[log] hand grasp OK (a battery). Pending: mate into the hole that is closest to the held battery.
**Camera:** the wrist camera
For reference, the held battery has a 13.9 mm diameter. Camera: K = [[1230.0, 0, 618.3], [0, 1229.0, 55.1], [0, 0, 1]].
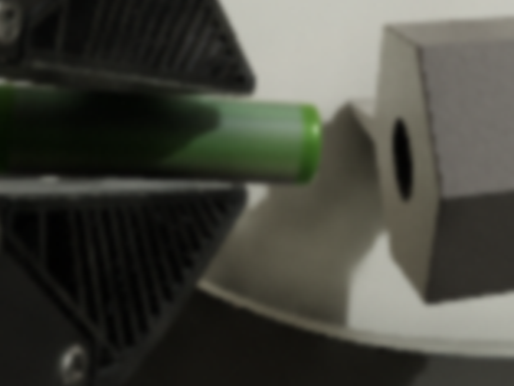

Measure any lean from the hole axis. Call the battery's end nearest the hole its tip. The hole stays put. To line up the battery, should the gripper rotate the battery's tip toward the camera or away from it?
Rotate the tip 4° toward the camera.
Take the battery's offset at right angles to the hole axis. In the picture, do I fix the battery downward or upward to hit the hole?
Fix it downward in the picture.
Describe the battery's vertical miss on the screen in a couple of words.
Too far up
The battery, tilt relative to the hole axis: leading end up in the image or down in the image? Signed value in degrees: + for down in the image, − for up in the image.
+8
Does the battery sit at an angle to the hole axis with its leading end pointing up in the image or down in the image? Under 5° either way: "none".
down
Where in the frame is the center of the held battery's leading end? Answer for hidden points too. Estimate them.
[314, 145]
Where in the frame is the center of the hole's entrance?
[402, 159]
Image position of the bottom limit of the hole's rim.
[406, 202]
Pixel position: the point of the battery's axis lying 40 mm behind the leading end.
[54, 131]
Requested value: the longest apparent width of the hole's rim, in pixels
85 px
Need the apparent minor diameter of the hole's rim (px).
18 px
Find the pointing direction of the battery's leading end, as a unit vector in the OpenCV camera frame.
[0.90, 0.09, 0.44]
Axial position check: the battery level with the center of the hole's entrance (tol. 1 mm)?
no
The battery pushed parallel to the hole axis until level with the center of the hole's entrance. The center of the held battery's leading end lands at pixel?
[400, 136]
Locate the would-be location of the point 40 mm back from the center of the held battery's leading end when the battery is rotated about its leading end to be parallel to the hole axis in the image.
[54, 169]
